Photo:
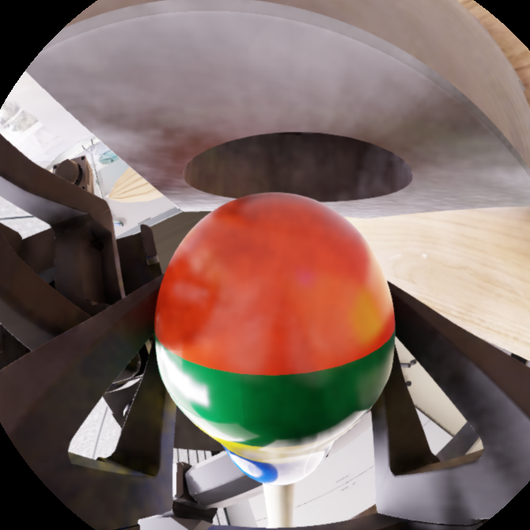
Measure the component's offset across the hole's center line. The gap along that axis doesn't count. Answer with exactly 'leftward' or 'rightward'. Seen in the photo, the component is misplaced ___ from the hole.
leftward
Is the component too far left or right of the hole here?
left
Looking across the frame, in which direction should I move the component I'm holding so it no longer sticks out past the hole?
To the right.
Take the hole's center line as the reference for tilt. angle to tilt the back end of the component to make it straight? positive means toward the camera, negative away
-1.7°
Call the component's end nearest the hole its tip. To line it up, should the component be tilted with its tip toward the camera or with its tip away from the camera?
Tilt it 1.7° with its tip toward the camera.
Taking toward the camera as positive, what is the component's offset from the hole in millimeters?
8.1 mm
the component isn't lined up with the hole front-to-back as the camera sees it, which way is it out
forward, toward the camera
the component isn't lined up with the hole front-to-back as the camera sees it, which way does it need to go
back, away from the camera
